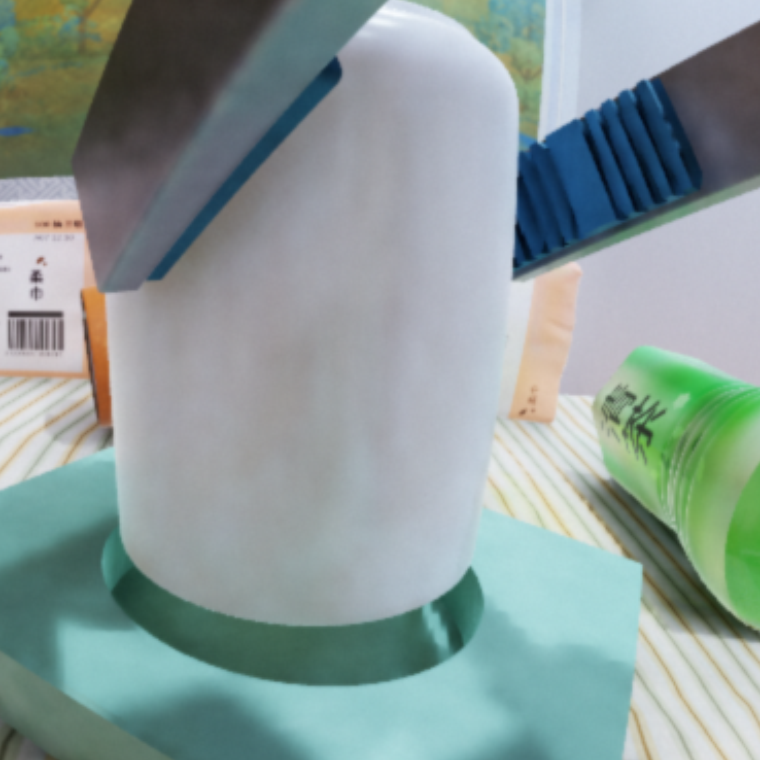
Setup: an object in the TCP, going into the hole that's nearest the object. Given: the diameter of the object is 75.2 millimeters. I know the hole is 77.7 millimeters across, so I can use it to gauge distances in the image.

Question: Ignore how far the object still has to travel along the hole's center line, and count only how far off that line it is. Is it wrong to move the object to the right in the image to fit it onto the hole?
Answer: No

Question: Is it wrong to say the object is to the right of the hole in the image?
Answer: Yes

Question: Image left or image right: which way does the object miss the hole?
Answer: Image left

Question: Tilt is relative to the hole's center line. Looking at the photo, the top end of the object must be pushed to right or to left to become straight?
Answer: right

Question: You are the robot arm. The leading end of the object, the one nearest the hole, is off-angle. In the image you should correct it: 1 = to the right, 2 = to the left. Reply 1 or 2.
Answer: 2

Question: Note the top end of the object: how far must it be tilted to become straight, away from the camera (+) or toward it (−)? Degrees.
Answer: 2.2°

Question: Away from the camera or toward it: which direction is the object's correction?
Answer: Toward the camera.

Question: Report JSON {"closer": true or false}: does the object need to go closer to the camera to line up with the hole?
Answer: {"closer": true}
